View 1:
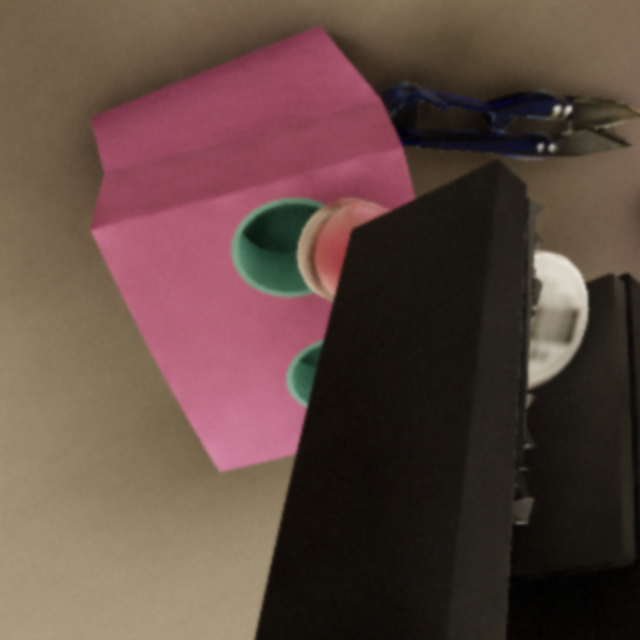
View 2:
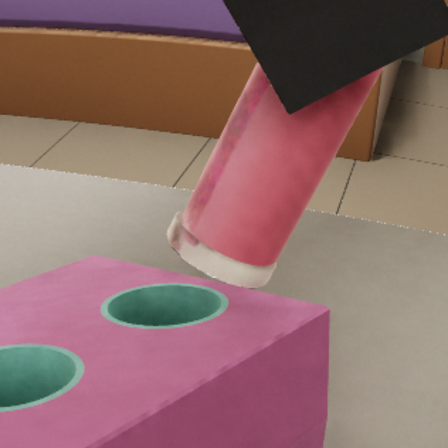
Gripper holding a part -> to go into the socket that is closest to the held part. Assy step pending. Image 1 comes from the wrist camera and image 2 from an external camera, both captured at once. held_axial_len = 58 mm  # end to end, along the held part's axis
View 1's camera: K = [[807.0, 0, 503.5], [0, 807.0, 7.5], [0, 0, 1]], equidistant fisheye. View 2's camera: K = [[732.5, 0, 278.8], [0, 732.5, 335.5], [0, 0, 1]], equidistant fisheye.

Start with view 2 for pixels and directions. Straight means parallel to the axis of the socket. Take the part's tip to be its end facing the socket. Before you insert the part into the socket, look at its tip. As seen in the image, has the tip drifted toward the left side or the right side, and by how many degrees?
The left side, 27 degrees
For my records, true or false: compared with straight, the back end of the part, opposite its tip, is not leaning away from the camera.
True
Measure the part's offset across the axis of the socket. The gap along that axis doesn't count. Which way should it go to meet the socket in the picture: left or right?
Left
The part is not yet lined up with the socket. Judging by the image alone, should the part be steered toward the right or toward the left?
Toward the left
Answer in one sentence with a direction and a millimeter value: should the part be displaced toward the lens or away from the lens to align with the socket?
It should be displaced 4.7 mm away from the lens.
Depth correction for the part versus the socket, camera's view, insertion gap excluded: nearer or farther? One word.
farther
